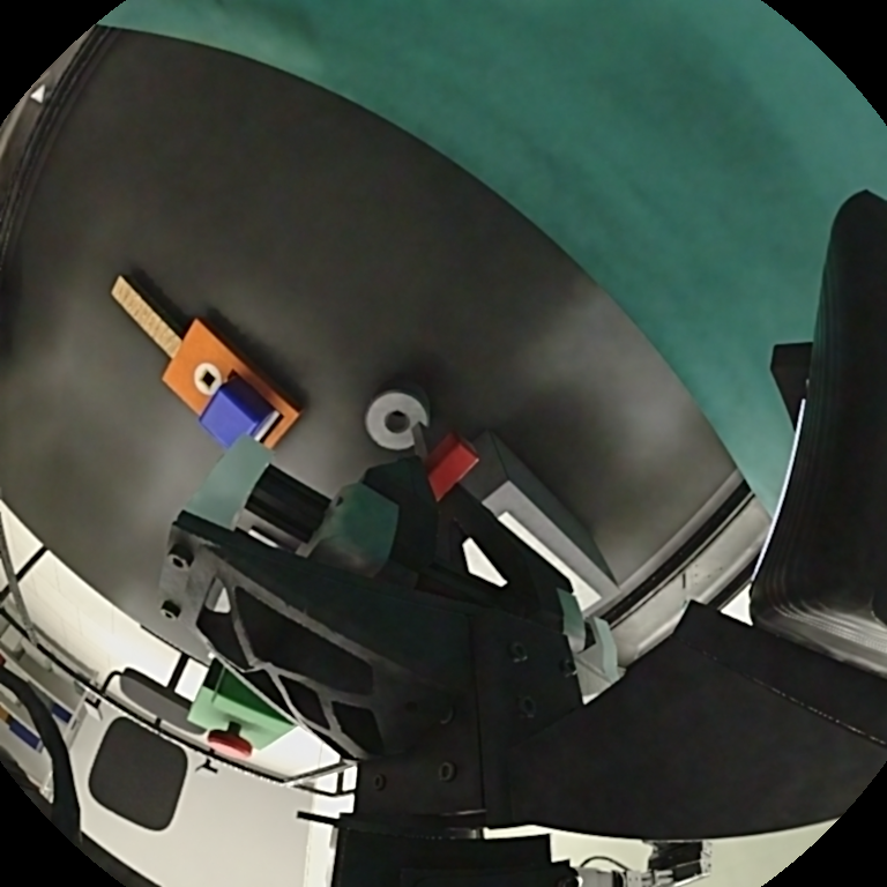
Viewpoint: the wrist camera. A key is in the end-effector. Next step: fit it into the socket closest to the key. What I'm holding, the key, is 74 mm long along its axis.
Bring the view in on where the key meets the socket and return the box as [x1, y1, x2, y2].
[340, 350, 470, 480]
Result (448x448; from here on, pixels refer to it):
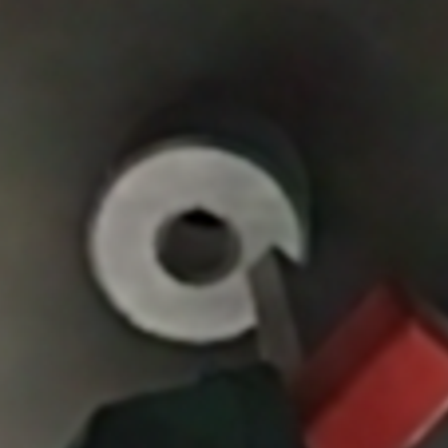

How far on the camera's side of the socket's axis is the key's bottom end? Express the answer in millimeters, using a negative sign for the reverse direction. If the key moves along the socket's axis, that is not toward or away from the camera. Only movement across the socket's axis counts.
4.4

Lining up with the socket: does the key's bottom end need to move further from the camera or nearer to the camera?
Further

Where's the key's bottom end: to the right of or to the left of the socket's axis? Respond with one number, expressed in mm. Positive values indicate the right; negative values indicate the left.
14.9

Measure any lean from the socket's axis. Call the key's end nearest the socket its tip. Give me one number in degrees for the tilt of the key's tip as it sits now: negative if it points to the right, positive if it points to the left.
+6°

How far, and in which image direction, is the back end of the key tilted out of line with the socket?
6° to the right

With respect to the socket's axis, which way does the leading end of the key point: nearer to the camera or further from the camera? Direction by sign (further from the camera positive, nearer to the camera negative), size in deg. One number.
3
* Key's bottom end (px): (274, 270)
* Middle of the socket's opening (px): (197, 246)
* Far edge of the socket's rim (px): (193, 284)
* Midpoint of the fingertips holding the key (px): (307, 418)
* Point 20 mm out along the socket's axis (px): (189, 287)
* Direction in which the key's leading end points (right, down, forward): [-0.15, -0.38, 0.91]
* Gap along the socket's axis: 18.5 mm
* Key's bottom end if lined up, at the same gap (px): (190, 283)
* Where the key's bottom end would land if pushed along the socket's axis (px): (275, 233)
